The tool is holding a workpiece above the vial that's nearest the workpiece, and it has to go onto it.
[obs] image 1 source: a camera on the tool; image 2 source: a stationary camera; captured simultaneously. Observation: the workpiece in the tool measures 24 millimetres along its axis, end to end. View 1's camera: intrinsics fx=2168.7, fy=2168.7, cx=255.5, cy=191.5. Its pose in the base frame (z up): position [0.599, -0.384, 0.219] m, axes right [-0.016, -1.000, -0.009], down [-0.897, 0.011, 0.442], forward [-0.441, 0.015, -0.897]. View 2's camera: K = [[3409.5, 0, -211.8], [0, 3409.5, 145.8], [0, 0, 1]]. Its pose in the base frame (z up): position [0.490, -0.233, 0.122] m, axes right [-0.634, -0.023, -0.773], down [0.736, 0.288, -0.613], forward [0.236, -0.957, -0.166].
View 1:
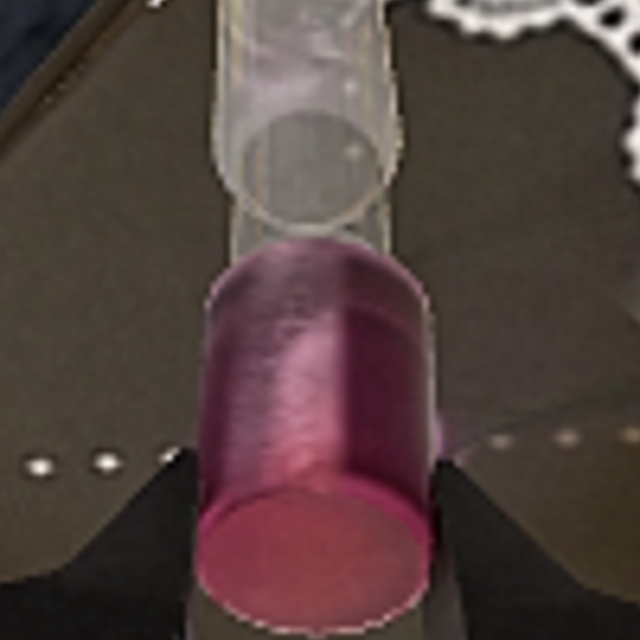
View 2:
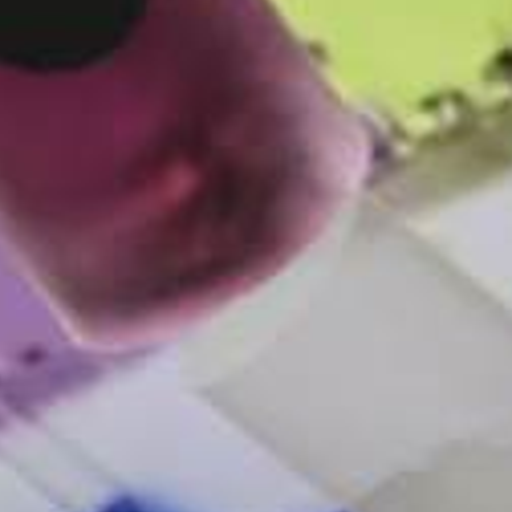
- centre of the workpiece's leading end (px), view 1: (317, 319)
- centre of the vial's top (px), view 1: (312, 297)
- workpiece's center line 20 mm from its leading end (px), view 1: (313, 525)
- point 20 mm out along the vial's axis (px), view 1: (317, 440)
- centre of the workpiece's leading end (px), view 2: (219, 237)
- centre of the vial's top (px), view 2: (268, 282)
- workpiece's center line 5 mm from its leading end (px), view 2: (159, 155)
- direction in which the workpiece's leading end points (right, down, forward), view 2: [0.59, 0.77, 0.25]
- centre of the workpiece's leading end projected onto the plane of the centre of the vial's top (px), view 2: (269, 278)
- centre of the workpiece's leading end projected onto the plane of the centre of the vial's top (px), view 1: (317, 298)

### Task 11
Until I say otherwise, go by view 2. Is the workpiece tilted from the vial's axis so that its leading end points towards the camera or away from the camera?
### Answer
away

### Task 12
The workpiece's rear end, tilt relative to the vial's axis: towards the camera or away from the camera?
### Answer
towards

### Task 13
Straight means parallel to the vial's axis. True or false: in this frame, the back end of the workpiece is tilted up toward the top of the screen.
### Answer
True

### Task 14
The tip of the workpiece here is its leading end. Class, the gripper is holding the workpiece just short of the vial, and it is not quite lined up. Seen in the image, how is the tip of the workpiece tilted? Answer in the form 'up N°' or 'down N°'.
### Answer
down 14.1°
